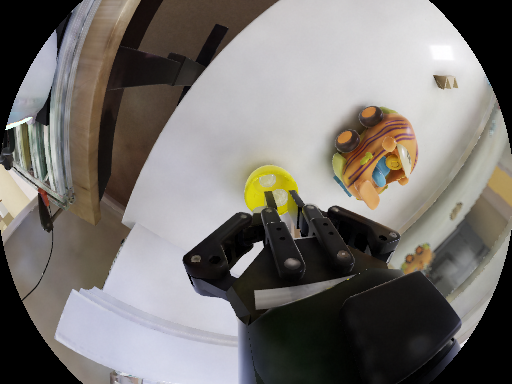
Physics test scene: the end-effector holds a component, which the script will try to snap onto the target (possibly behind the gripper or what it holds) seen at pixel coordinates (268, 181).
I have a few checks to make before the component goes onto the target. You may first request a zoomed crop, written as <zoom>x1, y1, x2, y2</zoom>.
<zoom>220, 140, 320, 240</zoom>
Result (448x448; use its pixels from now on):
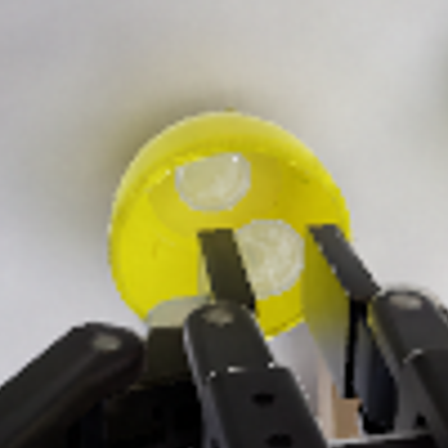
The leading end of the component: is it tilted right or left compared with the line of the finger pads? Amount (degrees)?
Hard to tell from this view: somewhere between 21° left and 11° right. I'd look again from closer, or from another side.
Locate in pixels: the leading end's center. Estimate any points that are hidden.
[261, 252]
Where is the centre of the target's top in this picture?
[215, 187]
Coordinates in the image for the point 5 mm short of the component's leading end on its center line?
[265, 266]
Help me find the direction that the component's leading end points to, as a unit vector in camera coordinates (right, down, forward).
[-0.07, -0.58, 0.81]
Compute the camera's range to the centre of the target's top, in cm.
20.5 cm
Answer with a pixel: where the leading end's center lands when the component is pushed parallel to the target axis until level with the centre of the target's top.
[237, 178]
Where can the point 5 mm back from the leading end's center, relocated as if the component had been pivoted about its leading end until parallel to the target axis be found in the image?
[265, 265]
